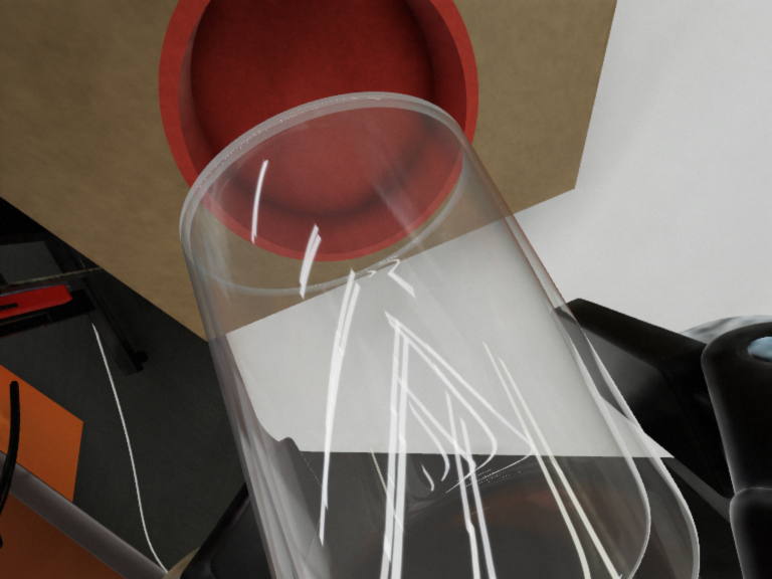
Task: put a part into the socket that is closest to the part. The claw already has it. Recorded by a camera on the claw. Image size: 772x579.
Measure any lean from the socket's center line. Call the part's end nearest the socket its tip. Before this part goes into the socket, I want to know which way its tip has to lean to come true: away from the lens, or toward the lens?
Away from the lens

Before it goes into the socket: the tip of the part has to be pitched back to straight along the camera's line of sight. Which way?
Away from the lens

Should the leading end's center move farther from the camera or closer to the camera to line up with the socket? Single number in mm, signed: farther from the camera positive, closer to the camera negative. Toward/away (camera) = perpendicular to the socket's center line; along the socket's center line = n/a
-12.6

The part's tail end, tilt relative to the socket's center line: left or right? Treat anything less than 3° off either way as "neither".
neither

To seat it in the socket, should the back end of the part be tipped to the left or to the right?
left

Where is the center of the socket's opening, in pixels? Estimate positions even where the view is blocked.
(339, 146)

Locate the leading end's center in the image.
(340, 222)

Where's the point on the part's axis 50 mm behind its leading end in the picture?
(410, 384)

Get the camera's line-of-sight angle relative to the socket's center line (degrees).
24°

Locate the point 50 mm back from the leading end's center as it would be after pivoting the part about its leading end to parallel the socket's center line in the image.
(390, 368)

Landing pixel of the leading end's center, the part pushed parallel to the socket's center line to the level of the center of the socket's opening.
(330, 191)

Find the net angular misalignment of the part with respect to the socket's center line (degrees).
23°
